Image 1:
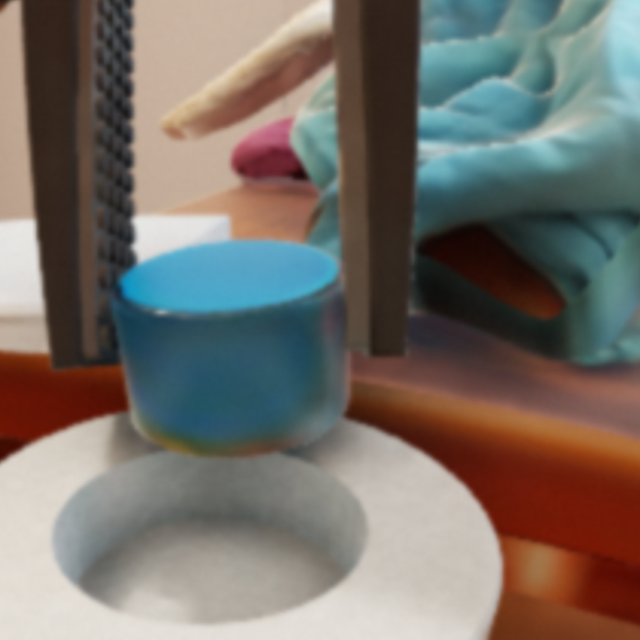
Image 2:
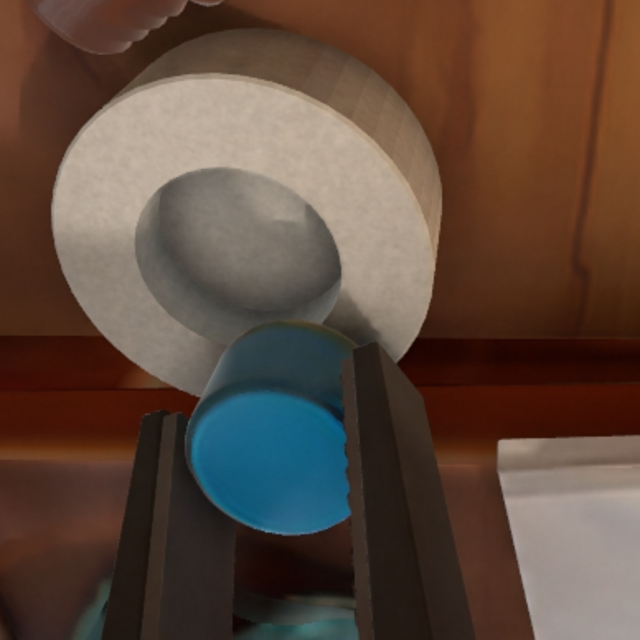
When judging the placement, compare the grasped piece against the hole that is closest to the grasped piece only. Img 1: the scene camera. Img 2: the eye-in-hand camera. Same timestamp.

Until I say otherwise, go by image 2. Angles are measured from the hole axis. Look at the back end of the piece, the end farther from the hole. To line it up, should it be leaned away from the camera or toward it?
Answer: Away
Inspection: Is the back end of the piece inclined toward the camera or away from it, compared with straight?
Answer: The back end is inclined 6° toward the camera.
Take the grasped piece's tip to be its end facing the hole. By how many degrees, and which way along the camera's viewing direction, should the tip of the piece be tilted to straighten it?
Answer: 6° toward the camera
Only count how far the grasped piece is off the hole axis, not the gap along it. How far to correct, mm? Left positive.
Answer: 19.3 mm
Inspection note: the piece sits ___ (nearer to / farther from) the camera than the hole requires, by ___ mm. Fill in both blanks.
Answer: Farther from, 20.4 mm
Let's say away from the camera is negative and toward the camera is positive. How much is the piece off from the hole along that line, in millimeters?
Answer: -20.4 mm
